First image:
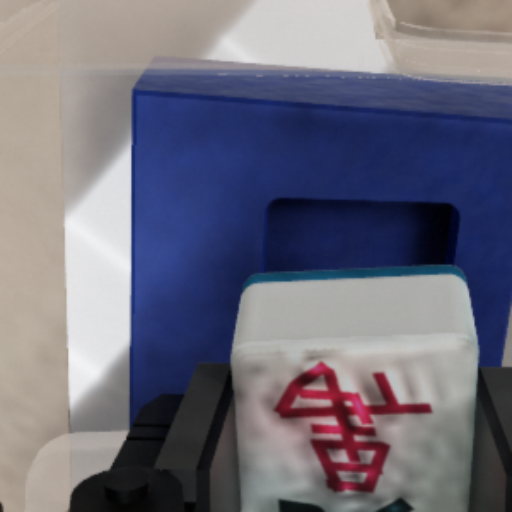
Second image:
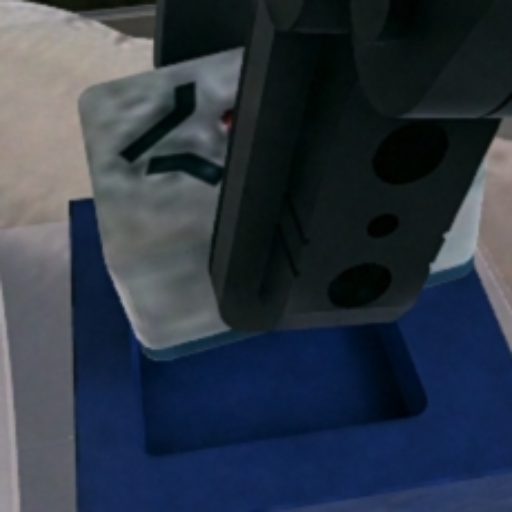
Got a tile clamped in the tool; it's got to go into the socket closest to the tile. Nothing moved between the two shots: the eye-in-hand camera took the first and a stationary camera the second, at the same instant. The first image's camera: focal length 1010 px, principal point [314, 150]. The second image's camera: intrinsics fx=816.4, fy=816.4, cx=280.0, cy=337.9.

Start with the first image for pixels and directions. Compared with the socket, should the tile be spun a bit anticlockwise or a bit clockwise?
clockwise
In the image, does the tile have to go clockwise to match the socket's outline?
Yes.
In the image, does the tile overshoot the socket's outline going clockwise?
No.
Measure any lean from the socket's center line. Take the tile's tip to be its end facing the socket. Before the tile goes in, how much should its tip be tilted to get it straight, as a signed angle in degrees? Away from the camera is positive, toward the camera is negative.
+6°
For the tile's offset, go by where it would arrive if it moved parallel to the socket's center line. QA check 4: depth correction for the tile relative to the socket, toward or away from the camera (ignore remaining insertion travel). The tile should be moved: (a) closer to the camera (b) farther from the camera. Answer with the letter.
b
